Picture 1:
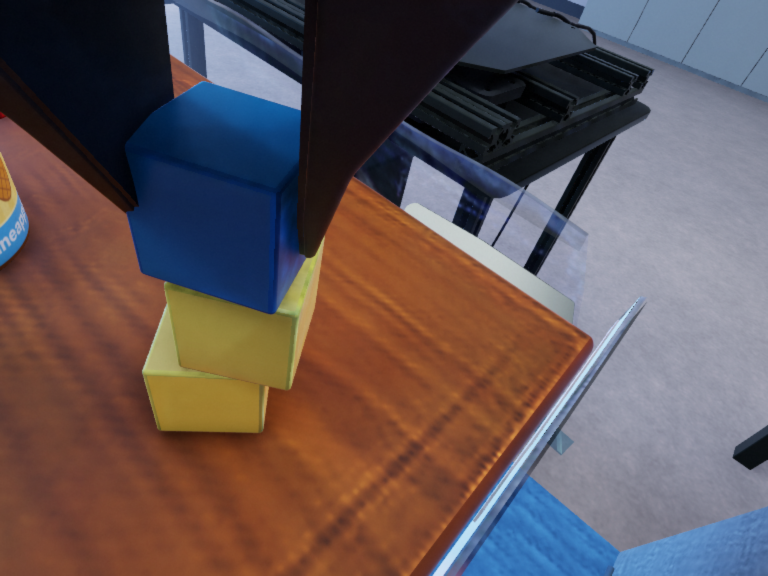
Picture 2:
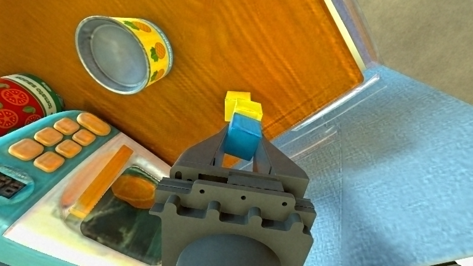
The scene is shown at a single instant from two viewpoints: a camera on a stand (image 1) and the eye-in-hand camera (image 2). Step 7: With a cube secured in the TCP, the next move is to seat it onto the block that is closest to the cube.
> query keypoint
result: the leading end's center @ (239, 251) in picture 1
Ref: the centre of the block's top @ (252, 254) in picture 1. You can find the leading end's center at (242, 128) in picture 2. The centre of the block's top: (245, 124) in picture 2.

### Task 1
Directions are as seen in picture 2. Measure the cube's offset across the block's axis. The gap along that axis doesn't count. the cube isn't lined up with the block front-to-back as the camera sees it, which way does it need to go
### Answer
forward, toward the camera
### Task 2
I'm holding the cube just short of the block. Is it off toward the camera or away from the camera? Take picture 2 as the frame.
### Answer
It's off away from the camera.
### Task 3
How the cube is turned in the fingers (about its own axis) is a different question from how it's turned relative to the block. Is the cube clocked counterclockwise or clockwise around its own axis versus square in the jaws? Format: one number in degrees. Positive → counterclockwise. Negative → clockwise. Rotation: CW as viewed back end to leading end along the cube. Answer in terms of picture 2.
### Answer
-12
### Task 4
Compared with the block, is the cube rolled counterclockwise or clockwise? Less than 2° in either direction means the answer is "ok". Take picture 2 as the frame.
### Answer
clockwise
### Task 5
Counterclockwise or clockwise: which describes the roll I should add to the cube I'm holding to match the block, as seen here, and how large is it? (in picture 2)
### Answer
Counterclockwise, 8°.
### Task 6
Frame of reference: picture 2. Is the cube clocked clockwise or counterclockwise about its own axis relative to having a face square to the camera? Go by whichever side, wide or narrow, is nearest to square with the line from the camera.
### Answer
clockwise
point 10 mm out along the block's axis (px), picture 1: (252, 220)
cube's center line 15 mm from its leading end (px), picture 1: (237, 195)
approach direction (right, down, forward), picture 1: [-0.19, 0.71, 0.68]
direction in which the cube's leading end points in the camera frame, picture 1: [-0.19, 0.70, 0.69]
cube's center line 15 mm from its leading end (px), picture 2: (242, 136)
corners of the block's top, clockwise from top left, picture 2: (234, 107), (263, 114), (254, 139), (228, 133)
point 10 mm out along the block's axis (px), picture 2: (244, 129)
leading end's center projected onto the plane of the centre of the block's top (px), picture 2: (242, 126)
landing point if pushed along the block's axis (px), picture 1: (240, 262)
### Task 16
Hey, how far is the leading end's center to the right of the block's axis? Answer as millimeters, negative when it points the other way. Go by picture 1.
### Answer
-2.7
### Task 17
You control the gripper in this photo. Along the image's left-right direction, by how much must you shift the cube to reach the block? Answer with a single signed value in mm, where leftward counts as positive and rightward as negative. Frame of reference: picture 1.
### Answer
-2.7 mm
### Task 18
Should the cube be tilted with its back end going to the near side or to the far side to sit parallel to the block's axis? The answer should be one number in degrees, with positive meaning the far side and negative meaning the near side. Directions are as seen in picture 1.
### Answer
+1
